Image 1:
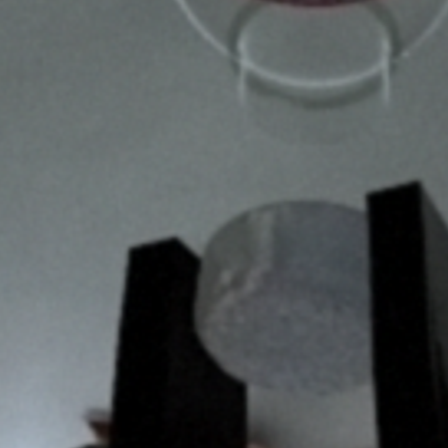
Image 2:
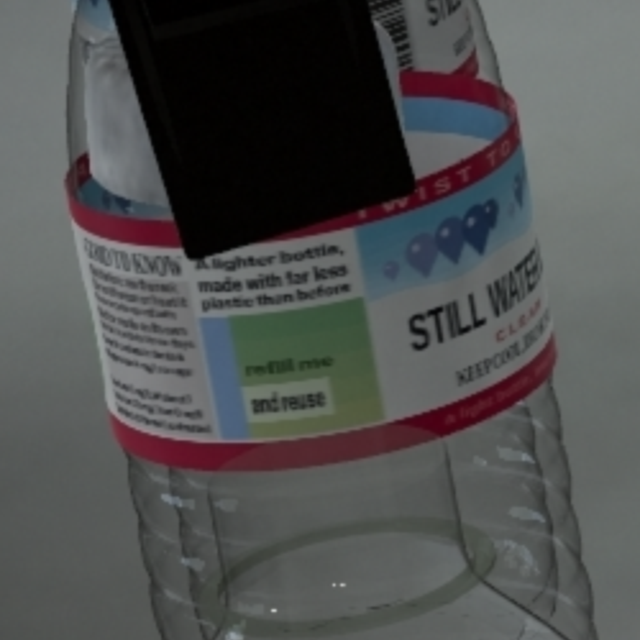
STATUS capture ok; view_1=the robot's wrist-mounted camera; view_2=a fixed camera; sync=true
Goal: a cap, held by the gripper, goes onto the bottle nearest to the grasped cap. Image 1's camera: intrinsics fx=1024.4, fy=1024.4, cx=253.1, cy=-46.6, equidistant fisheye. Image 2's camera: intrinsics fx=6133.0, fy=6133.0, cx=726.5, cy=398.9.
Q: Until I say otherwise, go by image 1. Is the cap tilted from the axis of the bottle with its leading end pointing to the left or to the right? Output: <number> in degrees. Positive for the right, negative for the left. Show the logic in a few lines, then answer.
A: Leading end at (308, 270)
10 mm back along its center line: (304, 331)
If it were straight, that would be at (307, 335)
The difference has a component of 3.1 px to the left
At about 7.97 px/mm, that's 3.1 / 7.97 = 0.4 mm
Its rear end leans asin(0.4 / 10) = 2° that way, so its leading end points to the right
Answer: +2
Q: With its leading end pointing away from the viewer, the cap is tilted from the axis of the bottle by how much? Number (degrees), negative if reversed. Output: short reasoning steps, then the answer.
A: If it were straight, the cap would be seen about 56° from end-on
It's seen about 51° from end-on
Its rear end leans 56 - 51 = 5° toward the viewer, so its leading end points away from the viewer
Answer: +5
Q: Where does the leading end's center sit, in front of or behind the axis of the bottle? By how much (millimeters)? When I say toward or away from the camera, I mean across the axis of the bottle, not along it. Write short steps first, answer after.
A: Image 1: leading end at (308, 270), bottle at (313, 97)
Image 2: leading end at (248, 164), bottle at (326, 468)
Let g be the gap along the axis, d the offset away from image 1's camera, and s the offset to the right in image 1
s ≈ -0.2 mm
In image 1 it looks 23.1 mm out along the axis: 0.73 g + 0.69 d = 23.1
In image 2 it looks -2.1 mm across the axis (right is positive): -0.93 d - 0.38 s = -2.1
Solving: g = 29.4 mm, d = 2.3 mm
Answer: 2.3 mm behind
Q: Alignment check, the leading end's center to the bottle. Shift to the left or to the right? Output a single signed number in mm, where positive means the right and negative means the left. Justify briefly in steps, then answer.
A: Leading end at (308, 270), bottle at (313, 97)
Gap along the axis ≈ 29.6 mm
Pushed straight on, it lands at (312, 108)
Its miss has a component of 1.5 px to the left
Scale that way ≈ 6.64 px/mm
Offset = 1.5 / 6.64 = 0.2 mm
Answer: +0.2
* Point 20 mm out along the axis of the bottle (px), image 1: (312, 203)
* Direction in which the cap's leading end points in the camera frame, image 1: [0.09, -0.54, 0.84]
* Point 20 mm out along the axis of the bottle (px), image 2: (289, 263)
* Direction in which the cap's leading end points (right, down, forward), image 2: [0.04, 0.95, 0.32]
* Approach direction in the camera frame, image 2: [0.15, 0.93, 0.33]
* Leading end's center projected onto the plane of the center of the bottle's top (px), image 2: (303, 468)
